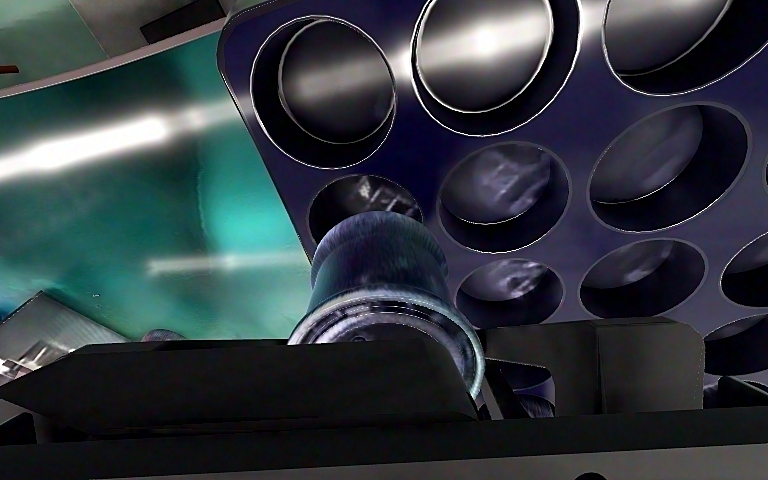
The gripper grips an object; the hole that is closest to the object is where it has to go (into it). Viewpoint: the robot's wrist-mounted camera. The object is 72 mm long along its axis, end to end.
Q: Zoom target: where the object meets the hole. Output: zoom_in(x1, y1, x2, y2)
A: zoom_in(210, 100, 540, 430)
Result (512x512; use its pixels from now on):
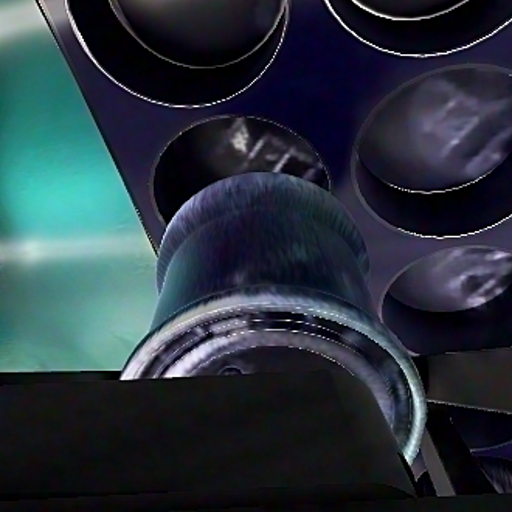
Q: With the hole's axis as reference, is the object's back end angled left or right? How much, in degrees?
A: right, 5°
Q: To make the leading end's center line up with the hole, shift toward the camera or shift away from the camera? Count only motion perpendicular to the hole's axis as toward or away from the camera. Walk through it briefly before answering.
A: Leading end at (262, 265), hole at (241, 197)
Gap along the axis ≈ 41.9 mm
Pushed straight in, it lands at (273, 198)
Its miss has a component of 5.2 px toward the camera
Scale that way ≈ 2.02 px/mm
Offset = 5.2 / 2.02 = 2.6 mm
Answer: away
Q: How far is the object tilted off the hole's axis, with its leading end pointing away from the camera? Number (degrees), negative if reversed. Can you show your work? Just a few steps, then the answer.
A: If it were straight, the object would be seen about 41° from end-on
It's seen about 32° from end-on
Its back end leans 41 - 32 = 9° toward the camera, so its leading end points away from the camera
Answer: 9
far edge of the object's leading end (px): (247, 344)
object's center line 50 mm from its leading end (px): (266, 365)
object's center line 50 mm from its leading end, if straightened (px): (244, 385)
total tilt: 11°
